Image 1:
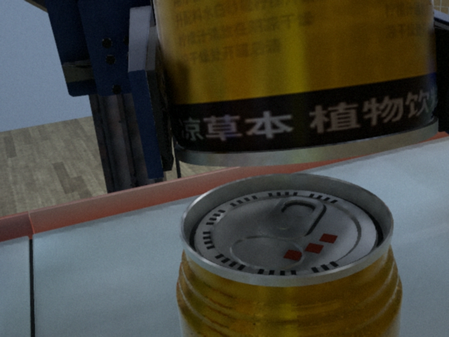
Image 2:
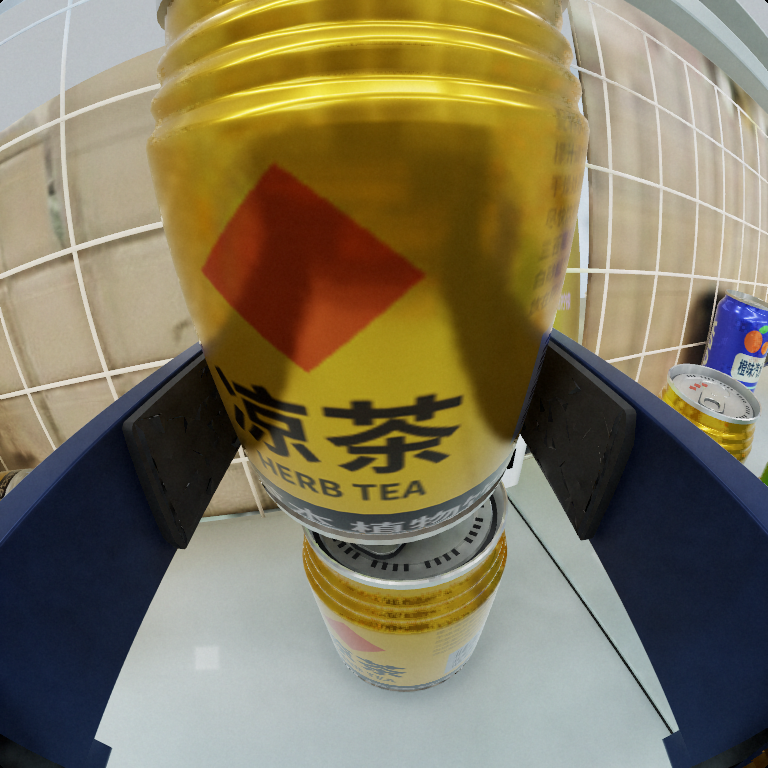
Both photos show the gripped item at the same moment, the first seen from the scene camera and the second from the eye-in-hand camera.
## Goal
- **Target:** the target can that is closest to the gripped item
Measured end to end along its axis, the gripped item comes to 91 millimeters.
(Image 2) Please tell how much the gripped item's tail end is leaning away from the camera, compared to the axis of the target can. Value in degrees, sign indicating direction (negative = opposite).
-13

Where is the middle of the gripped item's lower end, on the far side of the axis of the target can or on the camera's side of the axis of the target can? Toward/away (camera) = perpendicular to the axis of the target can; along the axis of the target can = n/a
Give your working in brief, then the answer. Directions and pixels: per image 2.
Image 2: bottom at (380, 424), target can at (403, 494)
Image 1: bottom at (301, 140), target can at (283, 214)
Let g be the gap along the axis, d the offset away from image 2's camera, and s the offset to the right in image 2
s ≈ -5.2 mm
In image 2 it looks 17.5 mm out along the axis: 0.7 g + 0.71 d + 0.02 s = 17.5
In image 1 it looks 19.0 mm out along the axis: 0.88 g - 0.47 d - 0.09 s = 19.0
Solving: g = 22.5 mm, d = 2.6 mm
=> Far side

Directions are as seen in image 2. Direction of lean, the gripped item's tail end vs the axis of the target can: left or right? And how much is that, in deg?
Right, 1°
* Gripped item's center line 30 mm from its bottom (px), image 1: (290, 21)
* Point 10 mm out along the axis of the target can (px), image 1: (281, 182)
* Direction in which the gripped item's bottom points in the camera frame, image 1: [0.12, 0.98, 0.17]
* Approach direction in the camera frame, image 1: [0.08, 0.92, 0.39]
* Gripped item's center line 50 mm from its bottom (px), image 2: (371, 223)
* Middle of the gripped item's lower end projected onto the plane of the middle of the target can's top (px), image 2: (384, 489)
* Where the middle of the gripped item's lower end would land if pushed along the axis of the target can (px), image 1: (303, 216)
